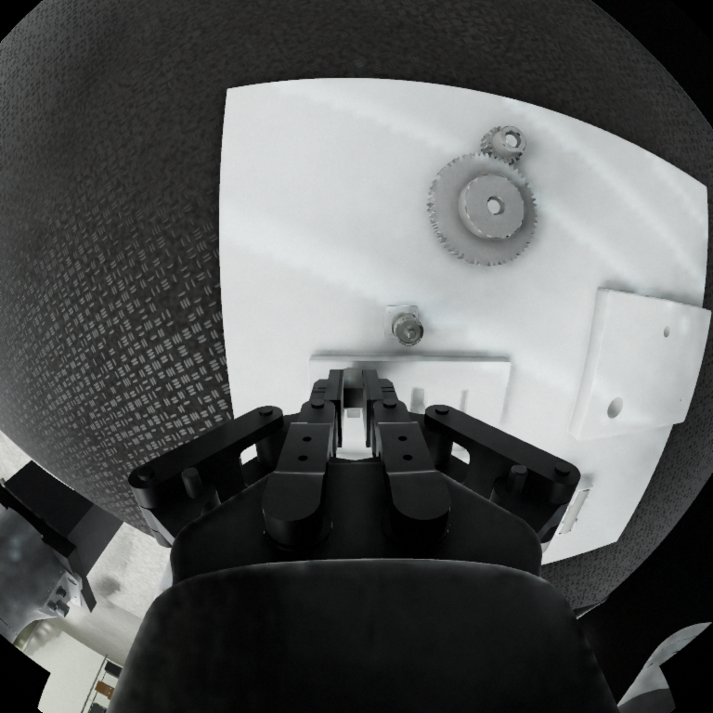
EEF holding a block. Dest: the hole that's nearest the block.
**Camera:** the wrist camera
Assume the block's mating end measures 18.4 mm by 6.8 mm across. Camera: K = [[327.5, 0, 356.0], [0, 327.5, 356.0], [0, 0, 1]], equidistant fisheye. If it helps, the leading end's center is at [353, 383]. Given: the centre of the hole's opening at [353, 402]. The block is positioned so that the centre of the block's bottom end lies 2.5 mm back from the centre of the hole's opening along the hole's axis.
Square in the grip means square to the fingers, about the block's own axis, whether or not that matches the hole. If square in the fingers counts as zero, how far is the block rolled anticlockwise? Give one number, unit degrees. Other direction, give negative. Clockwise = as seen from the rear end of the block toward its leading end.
0
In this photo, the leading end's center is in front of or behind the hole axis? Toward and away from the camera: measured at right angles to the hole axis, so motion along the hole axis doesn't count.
in front
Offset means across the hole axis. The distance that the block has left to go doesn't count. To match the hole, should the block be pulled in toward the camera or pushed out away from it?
Pushed out
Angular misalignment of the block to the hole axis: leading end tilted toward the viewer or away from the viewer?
away
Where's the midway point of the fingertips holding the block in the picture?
[353, 393]
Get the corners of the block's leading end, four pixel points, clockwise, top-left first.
[346, 367], [359, 367], [359, 400], [346, 400]
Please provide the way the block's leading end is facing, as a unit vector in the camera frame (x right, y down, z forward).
[-0.01, -0.18, 0.98]
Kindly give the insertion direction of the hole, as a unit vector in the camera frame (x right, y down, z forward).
[-0.01, -0.30, 0.95]
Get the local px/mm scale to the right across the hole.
1.8
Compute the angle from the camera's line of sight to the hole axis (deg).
25 degrees
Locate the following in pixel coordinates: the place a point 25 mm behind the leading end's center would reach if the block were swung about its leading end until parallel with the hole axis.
[353, 404]
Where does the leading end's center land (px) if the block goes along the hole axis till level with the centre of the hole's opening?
[353, 382]
